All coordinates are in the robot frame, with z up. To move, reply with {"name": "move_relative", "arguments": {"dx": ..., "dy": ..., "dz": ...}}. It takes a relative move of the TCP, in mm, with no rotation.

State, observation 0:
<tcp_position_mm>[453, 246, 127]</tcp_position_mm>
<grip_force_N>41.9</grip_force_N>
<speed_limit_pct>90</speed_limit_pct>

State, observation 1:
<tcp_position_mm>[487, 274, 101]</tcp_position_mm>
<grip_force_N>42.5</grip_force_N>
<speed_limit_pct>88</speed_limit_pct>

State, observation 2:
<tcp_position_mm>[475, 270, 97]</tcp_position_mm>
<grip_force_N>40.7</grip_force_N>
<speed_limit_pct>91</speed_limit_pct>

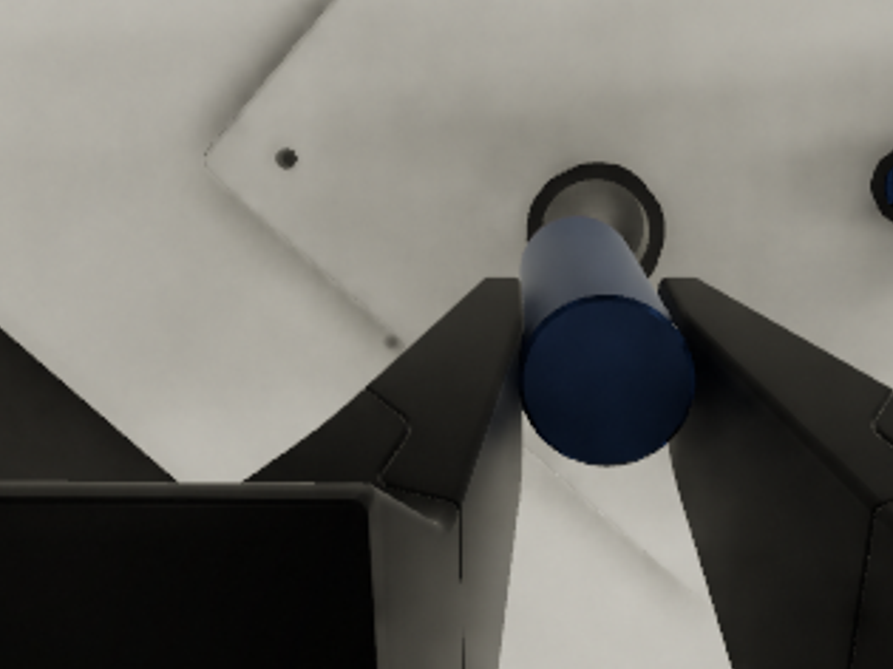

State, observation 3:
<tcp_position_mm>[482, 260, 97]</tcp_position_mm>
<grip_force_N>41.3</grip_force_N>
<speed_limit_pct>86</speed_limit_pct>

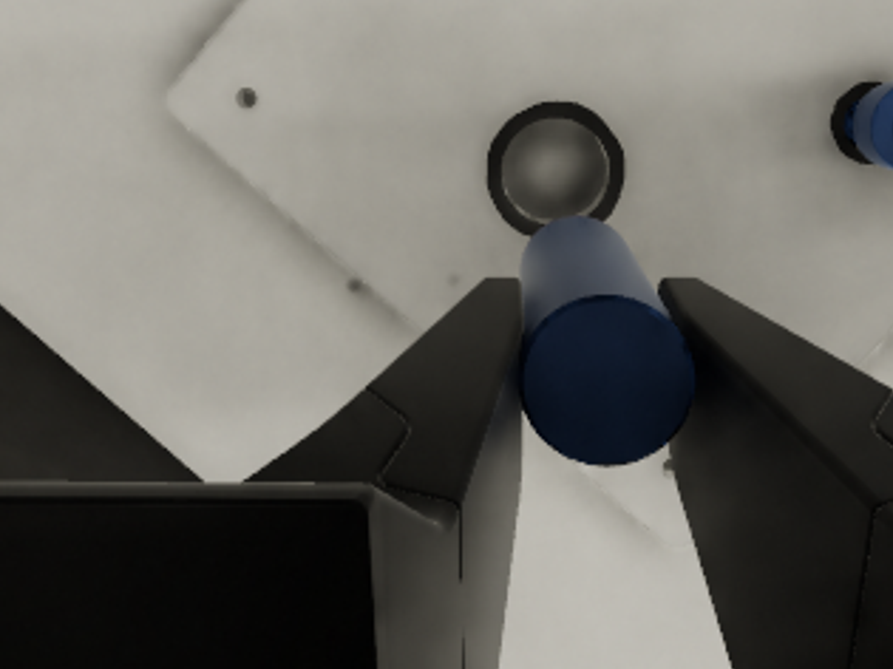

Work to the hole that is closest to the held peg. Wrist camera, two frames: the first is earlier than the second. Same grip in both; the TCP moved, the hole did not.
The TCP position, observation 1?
[487, 274, 101]
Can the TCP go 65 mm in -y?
{"name": "move_relative", "arguments": {"dx": 0, "dy": -65, "dz": 0}}
